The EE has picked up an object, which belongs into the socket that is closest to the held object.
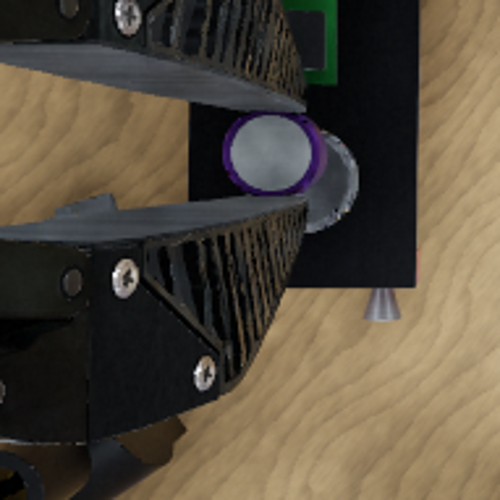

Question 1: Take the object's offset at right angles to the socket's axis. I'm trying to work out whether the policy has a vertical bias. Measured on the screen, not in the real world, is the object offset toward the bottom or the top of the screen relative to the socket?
Top
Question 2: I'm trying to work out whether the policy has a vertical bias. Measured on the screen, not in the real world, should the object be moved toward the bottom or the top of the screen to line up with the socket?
Bottom
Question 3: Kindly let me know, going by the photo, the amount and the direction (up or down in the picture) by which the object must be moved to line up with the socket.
Down, 5.4 mm
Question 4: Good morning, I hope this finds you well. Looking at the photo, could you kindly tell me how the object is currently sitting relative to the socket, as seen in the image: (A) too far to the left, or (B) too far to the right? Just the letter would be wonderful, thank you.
A
